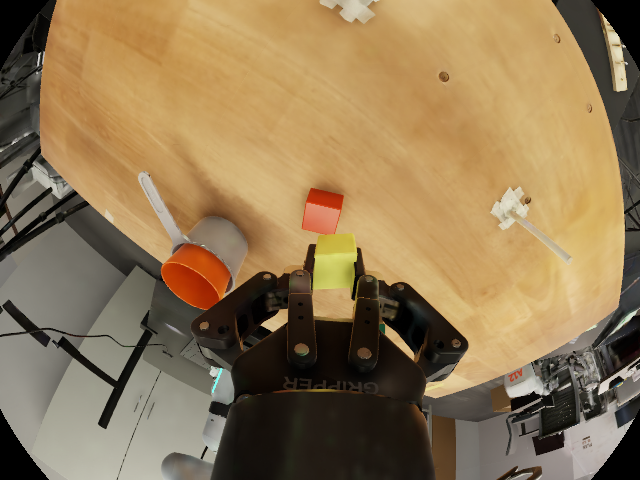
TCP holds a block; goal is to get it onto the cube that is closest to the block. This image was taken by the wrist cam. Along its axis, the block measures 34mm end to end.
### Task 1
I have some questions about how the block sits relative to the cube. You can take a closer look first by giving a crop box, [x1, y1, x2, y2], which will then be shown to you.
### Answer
[250, 180, 410, 340]
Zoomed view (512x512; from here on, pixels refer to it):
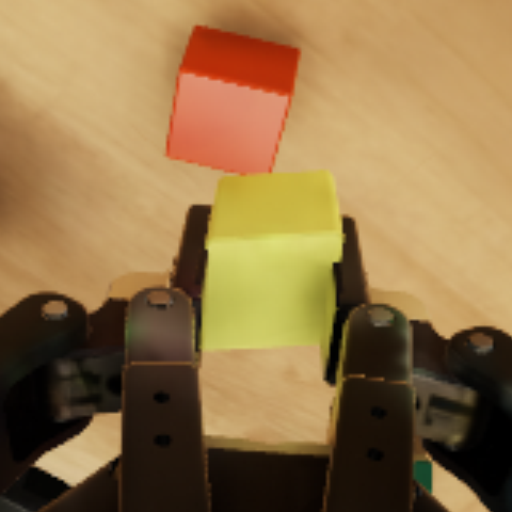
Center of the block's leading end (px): (269, 223)
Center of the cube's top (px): (225, 128)
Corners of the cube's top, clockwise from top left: (177, 68), (293, 95), (269, 183), (163, 158)
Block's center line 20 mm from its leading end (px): (267, 262)
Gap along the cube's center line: 38 mm
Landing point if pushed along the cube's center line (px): (284, 137)
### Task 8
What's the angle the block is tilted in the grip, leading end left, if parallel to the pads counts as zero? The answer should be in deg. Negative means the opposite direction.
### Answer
0
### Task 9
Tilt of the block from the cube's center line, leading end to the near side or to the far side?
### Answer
Far side
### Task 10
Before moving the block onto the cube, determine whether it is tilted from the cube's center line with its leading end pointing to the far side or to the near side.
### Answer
Far side
